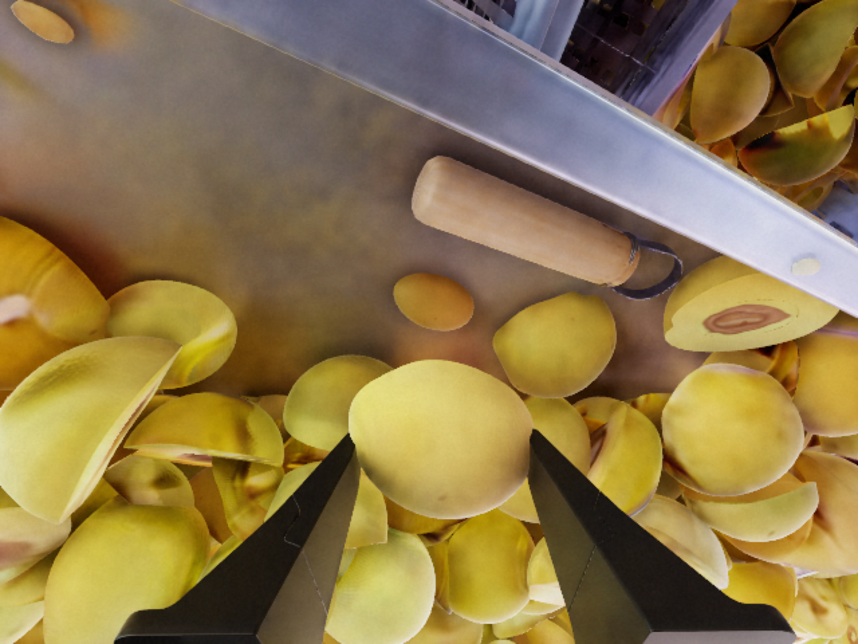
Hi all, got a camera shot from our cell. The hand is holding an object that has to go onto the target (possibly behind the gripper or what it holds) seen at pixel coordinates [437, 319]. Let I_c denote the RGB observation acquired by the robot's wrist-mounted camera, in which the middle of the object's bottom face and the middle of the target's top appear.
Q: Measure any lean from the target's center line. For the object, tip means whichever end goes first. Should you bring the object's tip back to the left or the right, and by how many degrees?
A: The left, 3°

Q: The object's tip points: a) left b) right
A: b

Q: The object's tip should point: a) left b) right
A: a

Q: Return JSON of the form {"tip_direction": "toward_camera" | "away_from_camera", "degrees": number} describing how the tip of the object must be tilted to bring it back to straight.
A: {"tip_direction": "toward_camera", "degrees": 15}

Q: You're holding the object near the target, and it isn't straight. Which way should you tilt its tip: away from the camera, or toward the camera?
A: toward

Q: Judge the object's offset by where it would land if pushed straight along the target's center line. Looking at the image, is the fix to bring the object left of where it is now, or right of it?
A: The fix is to bring it right.

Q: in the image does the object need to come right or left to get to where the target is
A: right

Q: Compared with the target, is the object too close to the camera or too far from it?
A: Too far
